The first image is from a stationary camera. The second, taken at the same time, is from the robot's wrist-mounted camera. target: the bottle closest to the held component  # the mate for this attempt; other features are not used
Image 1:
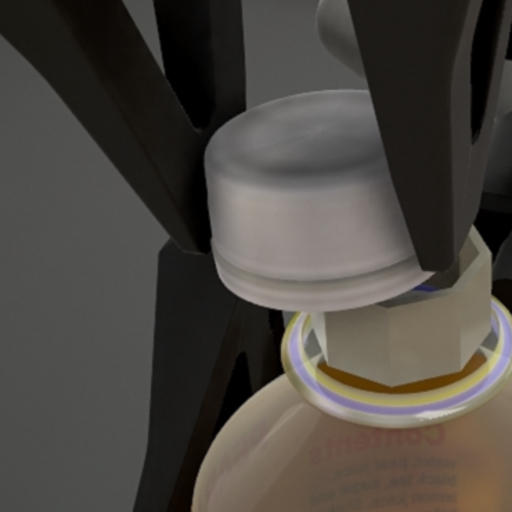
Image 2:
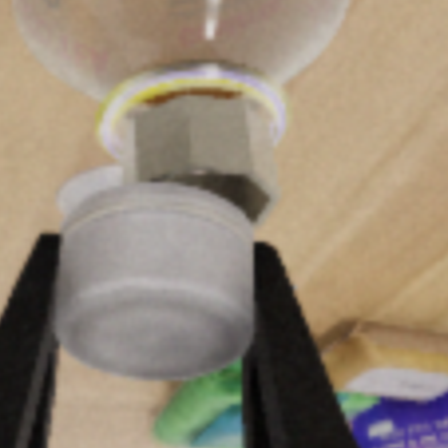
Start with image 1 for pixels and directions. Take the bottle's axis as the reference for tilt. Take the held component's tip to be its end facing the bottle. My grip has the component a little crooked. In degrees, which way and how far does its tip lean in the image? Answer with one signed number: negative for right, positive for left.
-3°
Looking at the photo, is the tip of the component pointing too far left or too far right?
It's pointing too far right.
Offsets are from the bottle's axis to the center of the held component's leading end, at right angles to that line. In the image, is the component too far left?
Yes
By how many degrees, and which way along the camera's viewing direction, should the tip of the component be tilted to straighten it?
6° away from the camera
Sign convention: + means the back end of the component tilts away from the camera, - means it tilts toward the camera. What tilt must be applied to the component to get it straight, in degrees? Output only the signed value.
-6
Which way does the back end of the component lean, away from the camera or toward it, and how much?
Away from the camera, 6 degrees.
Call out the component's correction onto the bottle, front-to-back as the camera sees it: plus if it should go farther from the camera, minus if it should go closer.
+2 mm
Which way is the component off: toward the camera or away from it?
Toward the camera, 2 mm.
